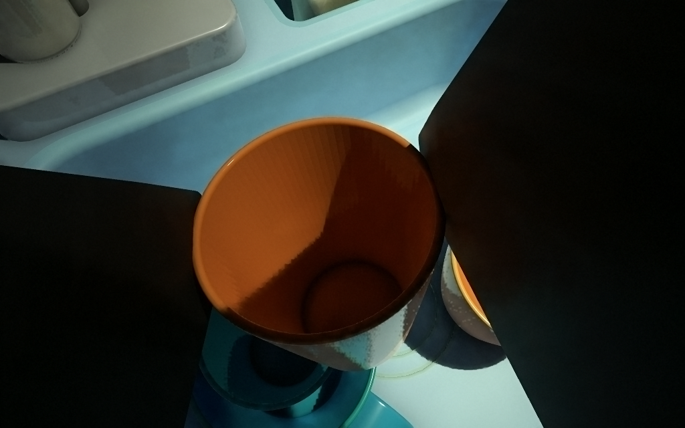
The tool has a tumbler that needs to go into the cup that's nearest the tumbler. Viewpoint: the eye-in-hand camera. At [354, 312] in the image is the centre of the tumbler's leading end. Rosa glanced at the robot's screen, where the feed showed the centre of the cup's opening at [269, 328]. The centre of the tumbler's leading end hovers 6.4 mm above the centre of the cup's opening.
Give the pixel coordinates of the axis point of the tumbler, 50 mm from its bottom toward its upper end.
[316, 220]
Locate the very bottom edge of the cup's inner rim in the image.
[264, 404]
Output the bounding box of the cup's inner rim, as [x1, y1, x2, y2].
[199, 262, 337, 403]
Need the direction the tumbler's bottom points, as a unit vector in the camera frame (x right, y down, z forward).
[0.15, 0.50, 0.85]
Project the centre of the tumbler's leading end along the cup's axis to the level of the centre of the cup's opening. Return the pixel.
[352, 316]
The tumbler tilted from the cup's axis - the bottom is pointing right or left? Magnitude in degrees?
right, 11 degrees
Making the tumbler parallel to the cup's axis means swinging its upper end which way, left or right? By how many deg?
right, 11 degrees
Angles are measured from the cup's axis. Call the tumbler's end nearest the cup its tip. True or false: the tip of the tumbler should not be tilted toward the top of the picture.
False
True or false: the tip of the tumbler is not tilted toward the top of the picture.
True
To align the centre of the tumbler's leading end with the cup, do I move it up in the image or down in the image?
down
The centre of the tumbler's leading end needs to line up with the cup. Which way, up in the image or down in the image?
down
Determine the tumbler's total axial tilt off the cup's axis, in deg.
13 degrees
